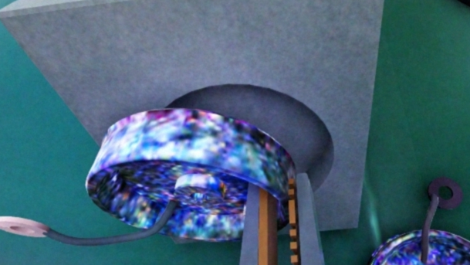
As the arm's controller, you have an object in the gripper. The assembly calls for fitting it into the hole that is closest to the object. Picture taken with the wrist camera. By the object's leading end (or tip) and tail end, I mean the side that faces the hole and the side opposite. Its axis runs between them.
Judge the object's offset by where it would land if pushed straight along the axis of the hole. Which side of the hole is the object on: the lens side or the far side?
the lens side

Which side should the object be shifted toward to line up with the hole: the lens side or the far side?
the far side

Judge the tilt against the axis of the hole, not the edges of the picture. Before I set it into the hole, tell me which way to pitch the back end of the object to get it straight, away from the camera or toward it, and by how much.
Toward the camera by 11°

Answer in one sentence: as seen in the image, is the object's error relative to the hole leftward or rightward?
Its error is leftward.

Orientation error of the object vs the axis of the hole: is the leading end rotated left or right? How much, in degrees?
Right, 1 degree

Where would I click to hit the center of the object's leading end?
(205, 166)

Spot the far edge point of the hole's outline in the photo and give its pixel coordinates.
(233, 212)

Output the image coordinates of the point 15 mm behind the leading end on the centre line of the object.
(198, 199)

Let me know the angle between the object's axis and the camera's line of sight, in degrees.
60 degrees

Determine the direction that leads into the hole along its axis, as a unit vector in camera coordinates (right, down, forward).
[-0.03, -0.70, 0.71]

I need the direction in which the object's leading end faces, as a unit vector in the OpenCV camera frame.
[0.03, -0.82, 0.57]

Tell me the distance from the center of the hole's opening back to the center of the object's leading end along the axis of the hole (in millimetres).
6.3 mm

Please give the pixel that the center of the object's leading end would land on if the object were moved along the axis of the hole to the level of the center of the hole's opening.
(208, 155)
